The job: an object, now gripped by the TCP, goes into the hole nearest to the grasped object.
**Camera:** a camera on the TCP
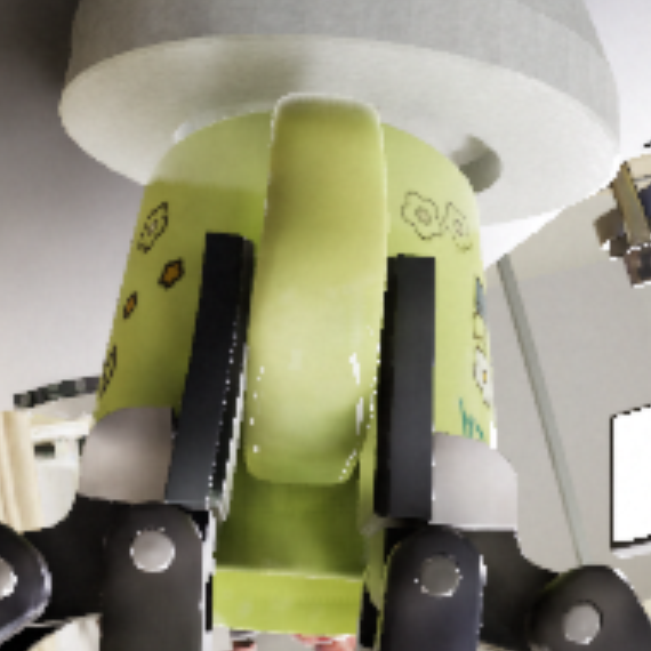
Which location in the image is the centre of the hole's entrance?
(337, 164)
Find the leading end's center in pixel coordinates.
(310, 219)
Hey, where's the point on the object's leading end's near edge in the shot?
(317, 105)
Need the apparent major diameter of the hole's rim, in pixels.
329 px
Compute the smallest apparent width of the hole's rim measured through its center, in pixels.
104 px
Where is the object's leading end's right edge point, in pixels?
(474, 231)
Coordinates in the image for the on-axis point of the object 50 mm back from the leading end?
(295, 405)
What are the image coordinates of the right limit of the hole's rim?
(498, 179)
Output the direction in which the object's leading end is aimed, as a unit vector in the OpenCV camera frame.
[0.04, -0.74, 0.68]
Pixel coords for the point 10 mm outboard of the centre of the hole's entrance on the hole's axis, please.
(333, 200)
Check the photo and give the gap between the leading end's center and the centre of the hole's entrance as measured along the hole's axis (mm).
18 mm
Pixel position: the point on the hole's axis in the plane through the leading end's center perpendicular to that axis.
(331, 229)
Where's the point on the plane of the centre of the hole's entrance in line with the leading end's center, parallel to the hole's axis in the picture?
(317, 152)
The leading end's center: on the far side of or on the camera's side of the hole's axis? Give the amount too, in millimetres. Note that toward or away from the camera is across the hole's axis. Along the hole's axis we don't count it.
Can't tell exactly from this view: probably between 15 mm to the camera's side and 2 mm to the camera's side. I'd look again from closer, or from another side.
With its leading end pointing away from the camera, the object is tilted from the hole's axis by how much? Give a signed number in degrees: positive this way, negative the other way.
21
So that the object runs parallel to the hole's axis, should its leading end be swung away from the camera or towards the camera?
towards
